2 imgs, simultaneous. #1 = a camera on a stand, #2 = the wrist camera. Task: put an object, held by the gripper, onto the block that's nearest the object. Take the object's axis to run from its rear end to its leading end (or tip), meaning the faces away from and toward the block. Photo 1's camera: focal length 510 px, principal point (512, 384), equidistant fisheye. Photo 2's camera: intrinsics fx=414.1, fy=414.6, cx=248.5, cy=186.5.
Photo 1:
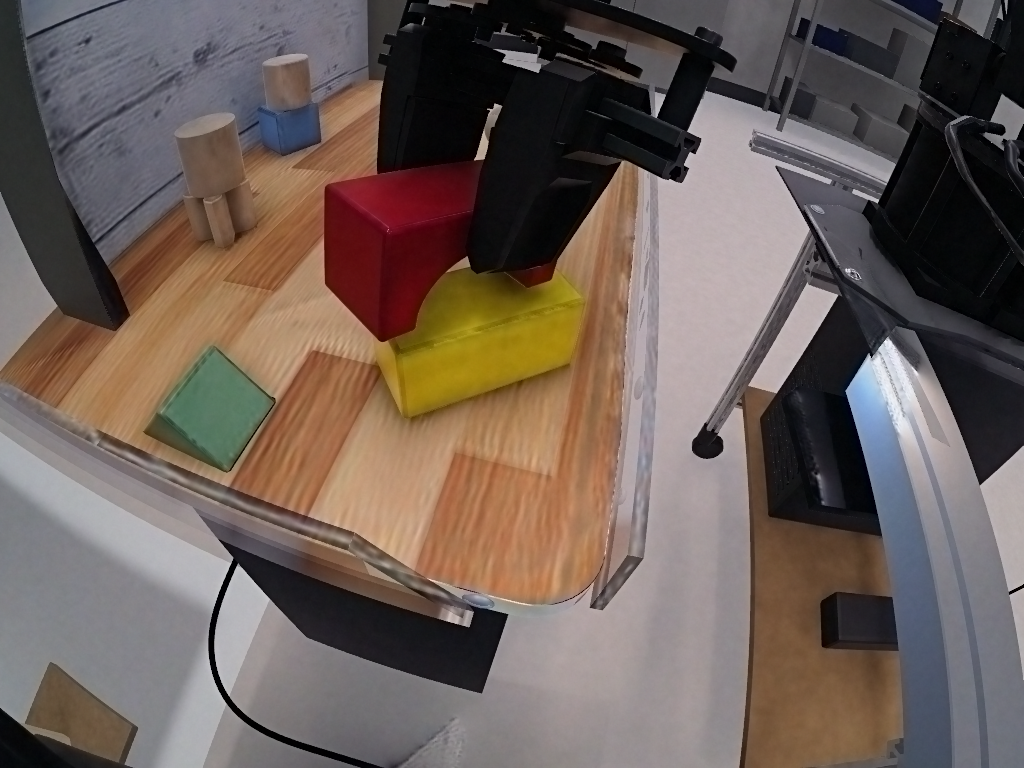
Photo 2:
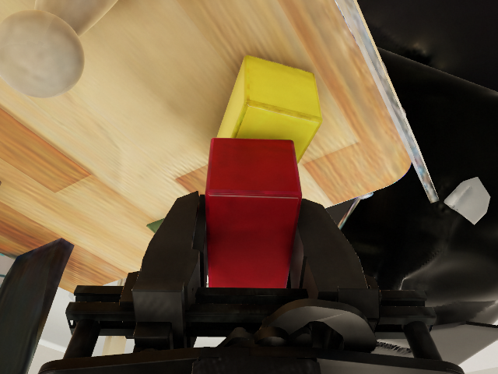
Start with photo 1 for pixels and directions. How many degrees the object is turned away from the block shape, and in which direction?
14.9° counterclockwise
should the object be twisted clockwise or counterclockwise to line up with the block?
clockwise
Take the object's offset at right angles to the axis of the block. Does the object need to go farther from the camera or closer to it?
Farther from the camera, by 4.0 mm.
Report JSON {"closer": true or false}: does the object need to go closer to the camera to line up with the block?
{"closer": false}
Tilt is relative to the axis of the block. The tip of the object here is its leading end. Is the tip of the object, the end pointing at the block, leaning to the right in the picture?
No
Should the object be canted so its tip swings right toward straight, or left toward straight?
Right
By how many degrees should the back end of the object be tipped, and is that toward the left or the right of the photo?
6.3°, toward the left.
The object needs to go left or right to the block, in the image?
Right
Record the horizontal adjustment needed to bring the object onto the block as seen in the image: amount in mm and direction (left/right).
9.9 mm right
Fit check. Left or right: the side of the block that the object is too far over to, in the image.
Left
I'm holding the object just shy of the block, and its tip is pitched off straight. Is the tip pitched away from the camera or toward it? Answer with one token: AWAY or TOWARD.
TOWARD
